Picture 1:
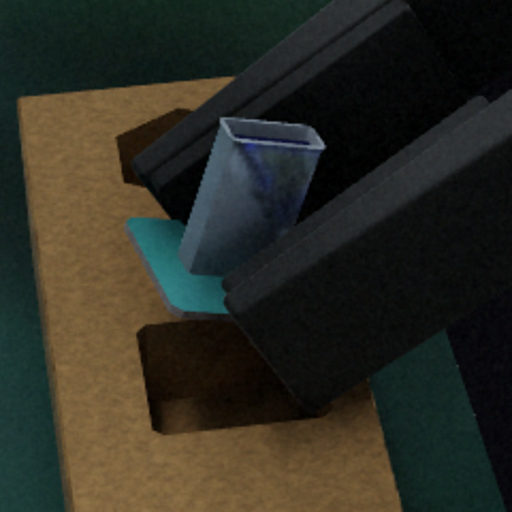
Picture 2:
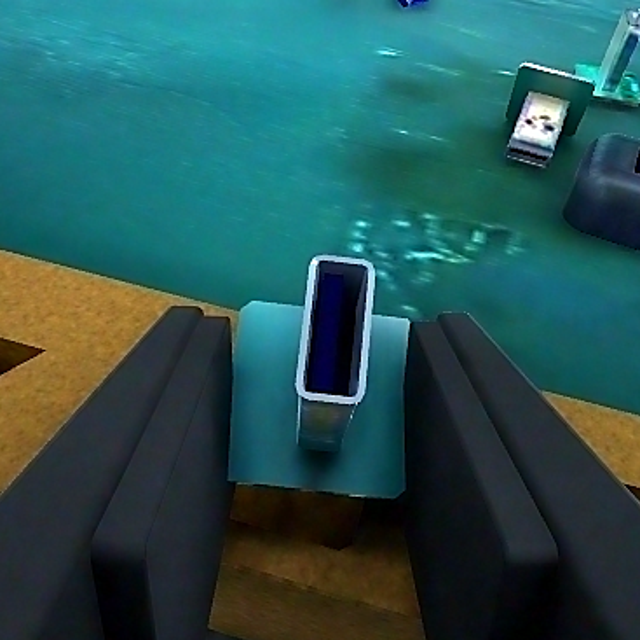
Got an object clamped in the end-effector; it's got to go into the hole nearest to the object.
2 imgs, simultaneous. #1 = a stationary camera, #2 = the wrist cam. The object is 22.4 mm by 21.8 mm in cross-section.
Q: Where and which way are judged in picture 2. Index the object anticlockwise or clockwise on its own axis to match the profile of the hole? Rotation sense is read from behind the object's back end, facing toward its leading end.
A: clockwise
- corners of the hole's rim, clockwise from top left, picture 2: (241, 369), (389, 409), (349, 554), (177, 503)
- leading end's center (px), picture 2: (320, 402)
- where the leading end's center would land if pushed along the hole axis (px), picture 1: (225, 355)
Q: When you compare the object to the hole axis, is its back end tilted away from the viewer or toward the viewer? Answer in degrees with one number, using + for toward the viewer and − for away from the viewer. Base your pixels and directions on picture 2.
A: +20
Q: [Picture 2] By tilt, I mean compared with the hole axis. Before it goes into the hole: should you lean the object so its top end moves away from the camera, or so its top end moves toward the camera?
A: away
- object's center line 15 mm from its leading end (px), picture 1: (254, 186)
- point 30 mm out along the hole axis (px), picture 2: (299, 290)
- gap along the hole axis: 12.3 mm
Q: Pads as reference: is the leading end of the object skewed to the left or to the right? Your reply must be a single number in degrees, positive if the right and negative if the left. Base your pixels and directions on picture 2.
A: -1
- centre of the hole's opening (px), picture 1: (232, 370)
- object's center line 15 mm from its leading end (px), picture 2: (327, 358)
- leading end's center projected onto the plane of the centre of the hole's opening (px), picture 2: (314, 455)
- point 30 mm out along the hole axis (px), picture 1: (223, 187)
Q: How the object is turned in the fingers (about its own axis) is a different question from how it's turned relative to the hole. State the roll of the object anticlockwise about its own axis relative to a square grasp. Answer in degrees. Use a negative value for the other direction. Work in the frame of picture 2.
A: -5
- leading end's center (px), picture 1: (221, 283)
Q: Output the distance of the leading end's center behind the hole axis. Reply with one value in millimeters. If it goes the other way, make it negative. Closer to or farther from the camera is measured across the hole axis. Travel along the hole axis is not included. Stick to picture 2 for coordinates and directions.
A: -0.1
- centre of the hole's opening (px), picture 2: (290, 453)
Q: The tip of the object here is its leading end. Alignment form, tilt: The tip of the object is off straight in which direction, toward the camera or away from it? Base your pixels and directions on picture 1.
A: The tip is off straight by 7° toward the camera.
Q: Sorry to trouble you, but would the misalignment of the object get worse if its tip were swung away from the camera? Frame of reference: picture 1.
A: No
